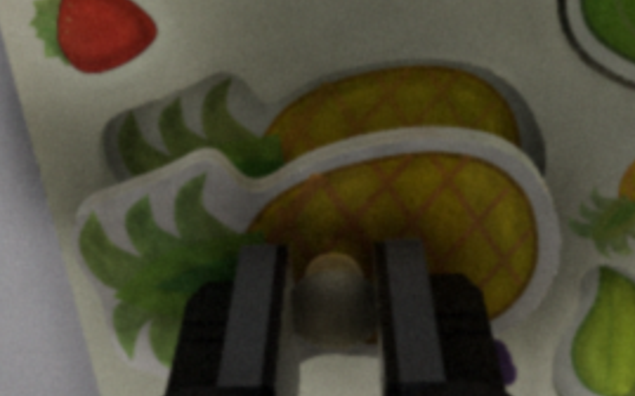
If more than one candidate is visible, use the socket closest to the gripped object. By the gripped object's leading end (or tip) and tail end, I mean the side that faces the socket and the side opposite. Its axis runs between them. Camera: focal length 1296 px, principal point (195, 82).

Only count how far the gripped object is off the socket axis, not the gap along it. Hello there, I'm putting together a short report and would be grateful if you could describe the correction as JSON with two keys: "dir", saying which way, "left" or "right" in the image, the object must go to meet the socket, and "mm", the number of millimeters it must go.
{"dir": "left", "mm": 0.8}

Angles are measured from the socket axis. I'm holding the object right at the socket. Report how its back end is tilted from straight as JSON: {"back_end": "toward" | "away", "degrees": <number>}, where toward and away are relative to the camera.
{"back_end": "away", "degrees": 5}

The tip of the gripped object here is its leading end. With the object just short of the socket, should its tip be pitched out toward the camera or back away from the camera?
Back away from the camera

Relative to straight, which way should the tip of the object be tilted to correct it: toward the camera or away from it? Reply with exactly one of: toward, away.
away

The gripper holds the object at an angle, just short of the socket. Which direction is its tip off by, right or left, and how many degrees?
Left, 5 degrees
